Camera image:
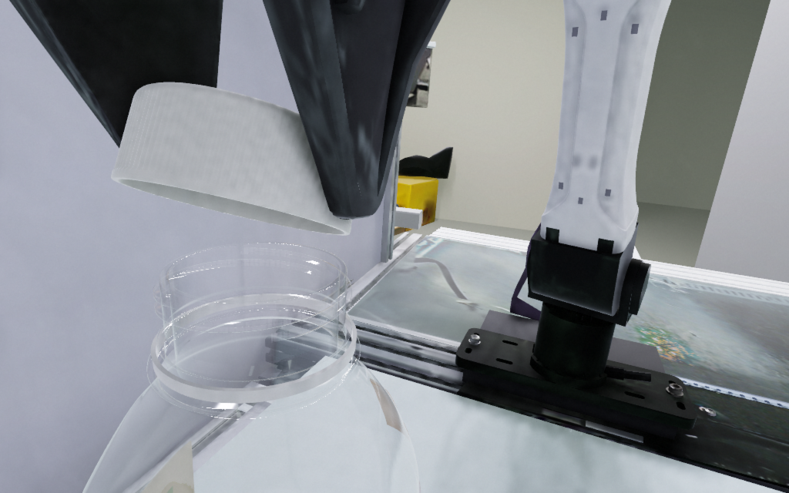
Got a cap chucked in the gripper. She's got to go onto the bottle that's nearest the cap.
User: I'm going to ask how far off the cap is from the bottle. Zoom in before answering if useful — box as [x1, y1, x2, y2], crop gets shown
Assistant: [90, 0, 460, 370]
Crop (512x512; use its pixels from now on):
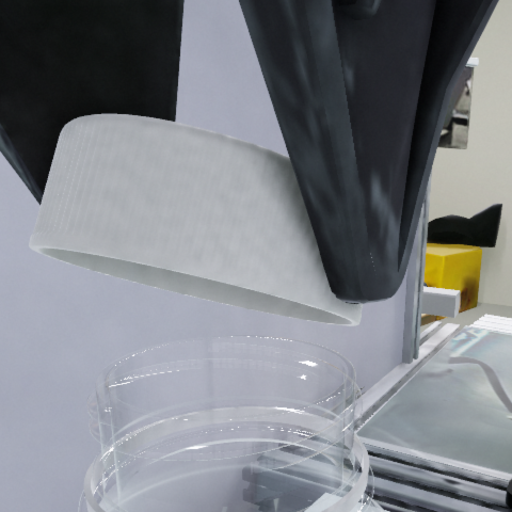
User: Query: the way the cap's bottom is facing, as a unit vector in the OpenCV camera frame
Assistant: [-0.21, 0.98, -0.06]
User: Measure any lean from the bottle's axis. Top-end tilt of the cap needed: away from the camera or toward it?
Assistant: The top end needs tilting 17.0° toward the camera.
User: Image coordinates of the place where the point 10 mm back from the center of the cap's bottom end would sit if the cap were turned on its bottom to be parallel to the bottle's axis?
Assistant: (205, 219)
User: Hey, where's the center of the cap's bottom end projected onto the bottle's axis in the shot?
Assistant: (231, 286)
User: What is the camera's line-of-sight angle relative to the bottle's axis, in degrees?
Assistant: 70.1°
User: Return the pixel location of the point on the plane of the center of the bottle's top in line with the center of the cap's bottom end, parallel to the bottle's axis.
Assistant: (211, 378)
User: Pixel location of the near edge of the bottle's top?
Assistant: (237, 420)
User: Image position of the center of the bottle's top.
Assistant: (233, 369)
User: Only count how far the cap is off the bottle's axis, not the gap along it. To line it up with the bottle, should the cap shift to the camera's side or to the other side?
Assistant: the other side
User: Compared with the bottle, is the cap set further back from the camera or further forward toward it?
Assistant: Further forward
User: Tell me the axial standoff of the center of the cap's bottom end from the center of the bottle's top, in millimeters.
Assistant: 12.9 mm
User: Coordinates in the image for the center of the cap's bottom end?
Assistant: (208, 292)
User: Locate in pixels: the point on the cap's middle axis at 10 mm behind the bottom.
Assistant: (224, 222)
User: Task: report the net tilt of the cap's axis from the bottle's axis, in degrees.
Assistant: 22.0°
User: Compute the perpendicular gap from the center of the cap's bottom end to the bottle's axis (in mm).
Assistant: 4.7 mm
